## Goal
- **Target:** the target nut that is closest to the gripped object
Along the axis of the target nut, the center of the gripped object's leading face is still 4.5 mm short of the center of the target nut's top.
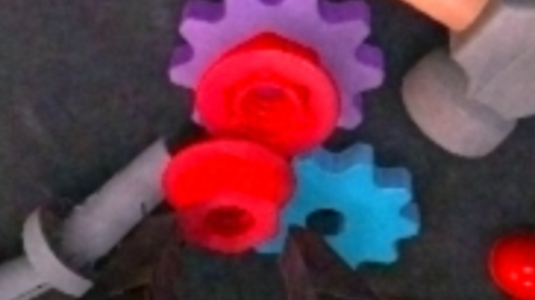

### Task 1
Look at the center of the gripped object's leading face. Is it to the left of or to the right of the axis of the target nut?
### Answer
Left
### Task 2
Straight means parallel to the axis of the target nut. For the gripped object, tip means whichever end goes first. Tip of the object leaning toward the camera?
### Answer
Yes
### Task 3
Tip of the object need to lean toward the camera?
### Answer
No
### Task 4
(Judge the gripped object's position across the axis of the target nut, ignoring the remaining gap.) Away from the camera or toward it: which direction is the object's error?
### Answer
Away from the camera.
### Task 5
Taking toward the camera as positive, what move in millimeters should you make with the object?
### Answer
22.6 mm
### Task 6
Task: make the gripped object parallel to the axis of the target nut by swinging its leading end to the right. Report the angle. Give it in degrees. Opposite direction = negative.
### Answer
+6
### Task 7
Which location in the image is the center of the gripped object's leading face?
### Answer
(229, 182)
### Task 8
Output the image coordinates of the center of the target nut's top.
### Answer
(267, 109)
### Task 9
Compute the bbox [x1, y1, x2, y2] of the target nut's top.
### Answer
[194, 50, 340, 160]
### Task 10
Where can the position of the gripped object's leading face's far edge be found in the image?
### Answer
(224, 221)
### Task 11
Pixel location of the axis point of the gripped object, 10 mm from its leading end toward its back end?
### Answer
(229, 213)
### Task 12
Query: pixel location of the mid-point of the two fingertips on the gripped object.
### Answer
(231, 219)
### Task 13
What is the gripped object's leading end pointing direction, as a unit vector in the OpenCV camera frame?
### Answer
[0.02, -0.76, 0.65]
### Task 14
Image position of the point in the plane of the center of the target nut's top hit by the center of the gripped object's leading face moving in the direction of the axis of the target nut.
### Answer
(231, 169)
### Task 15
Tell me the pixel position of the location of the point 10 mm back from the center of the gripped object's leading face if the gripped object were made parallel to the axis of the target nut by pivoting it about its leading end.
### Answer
(224, 211)
